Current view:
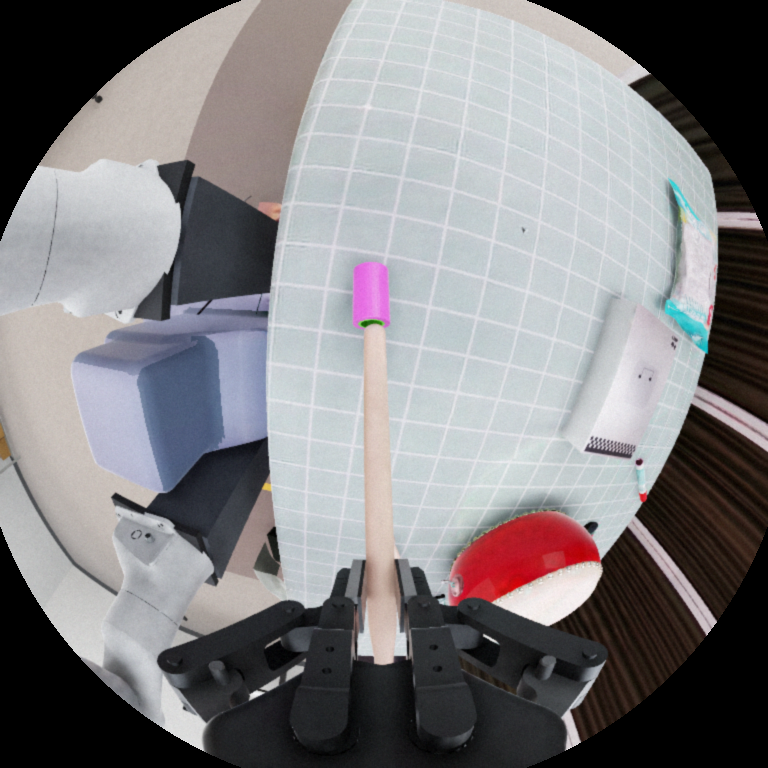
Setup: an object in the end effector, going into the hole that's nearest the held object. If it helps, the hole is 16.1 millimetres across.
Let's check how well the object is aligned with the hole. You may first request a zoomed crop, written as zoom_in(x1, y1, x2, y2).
zoom_in(340, 300, 440, 400)
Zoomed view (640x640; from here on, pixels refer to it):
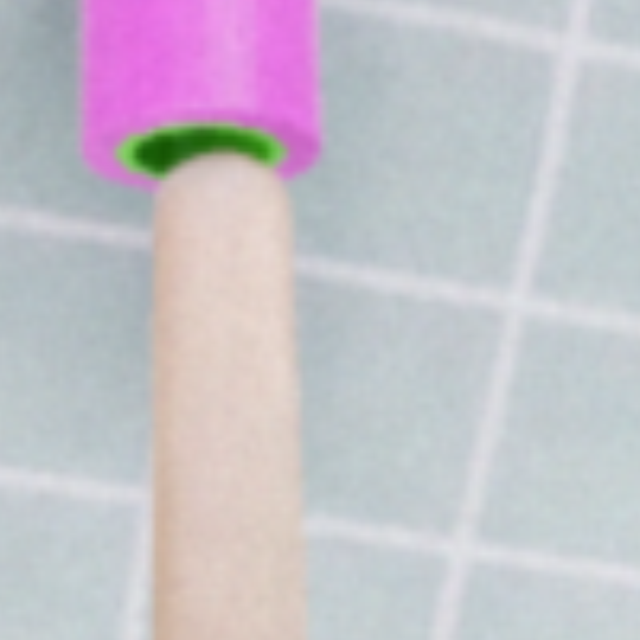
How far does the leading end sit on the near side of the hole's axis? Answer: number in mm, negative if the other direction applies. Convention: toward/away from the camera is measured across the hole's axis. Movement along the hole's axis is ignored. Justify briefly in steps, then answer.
Leading end at [221, 181], hole at [202, 153]
Gap along the axis ≈ 4.1 mm
Pushed straight in, it lands at [220, 148]
Its miss has a component of 5.2 px to the near side
Scale that way ≈ 3.06 px/mm
Offset = 5.2 / 3.06 = 1.7 mm
Answer: 1.7
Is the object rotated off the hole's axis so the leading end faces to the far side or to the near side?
Far side
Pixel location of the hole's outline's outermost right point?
[272, 152]
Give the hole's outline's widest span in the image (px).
140 px
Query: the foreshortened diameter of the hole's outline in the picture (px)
49 px
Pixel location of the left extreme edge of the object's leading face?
[162, 182]
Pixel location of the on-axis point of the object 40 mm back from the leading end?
[227, 484]
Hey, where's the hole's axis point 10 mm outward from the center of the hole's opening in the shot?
[203, 236]
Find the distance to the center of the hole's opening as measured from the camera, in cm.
20.9 cm
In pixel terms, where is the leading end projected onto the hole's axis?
[202, 186]
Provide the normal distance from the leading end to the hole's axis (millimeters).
2.8 mm
